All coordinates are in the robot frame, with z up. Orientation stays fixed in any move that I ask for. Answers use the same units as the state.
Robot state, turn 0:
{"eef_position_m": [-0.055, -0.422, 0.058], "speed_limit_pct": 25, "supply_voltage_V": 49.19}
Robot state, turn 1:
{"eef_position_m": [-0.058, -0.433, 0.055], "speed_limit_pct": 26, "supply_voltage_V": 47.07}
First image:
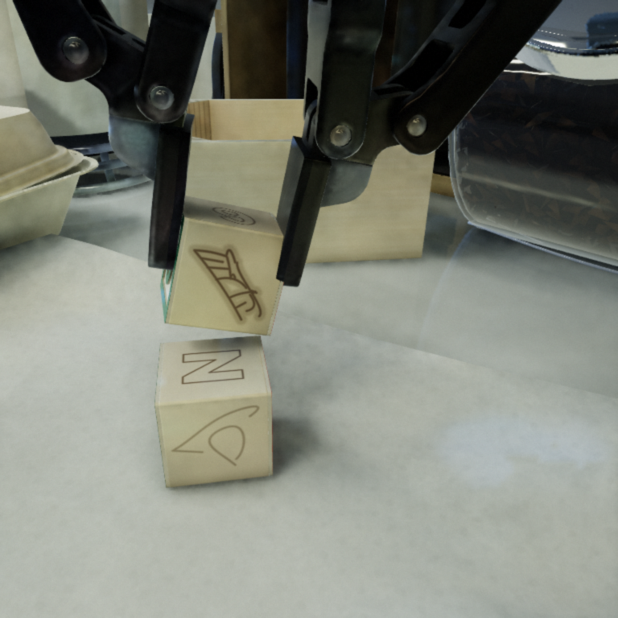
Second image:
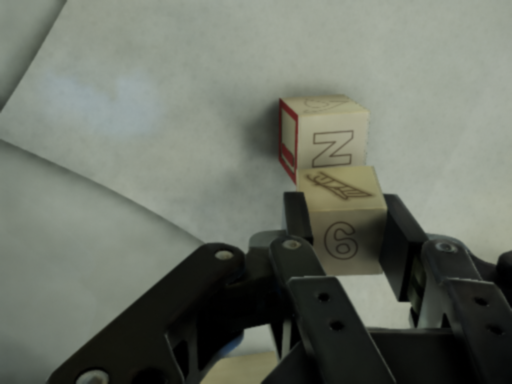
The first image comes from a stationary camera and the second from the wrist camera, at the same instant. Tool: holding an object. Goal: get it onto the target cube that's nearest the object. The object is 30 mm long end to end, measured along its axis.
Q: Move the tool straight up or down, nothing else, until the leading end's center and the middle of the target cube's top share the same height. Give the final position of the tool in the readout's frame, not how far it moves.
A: [-0.058, -0.433, 0.047]
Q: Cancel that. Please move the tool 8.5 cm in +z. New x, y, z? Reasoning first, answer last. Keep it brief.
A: Now at [-0.058, -0.433, 0.055]
Move by [0.000, 0.000, 0.085]
x: -0.058 + 0.000 = -0.058
y: -0.433 + 0.000 = -0.433
z: 0.055 + 0.085 = 0.140
Answer: [-0.058, -0.433, 0.140]
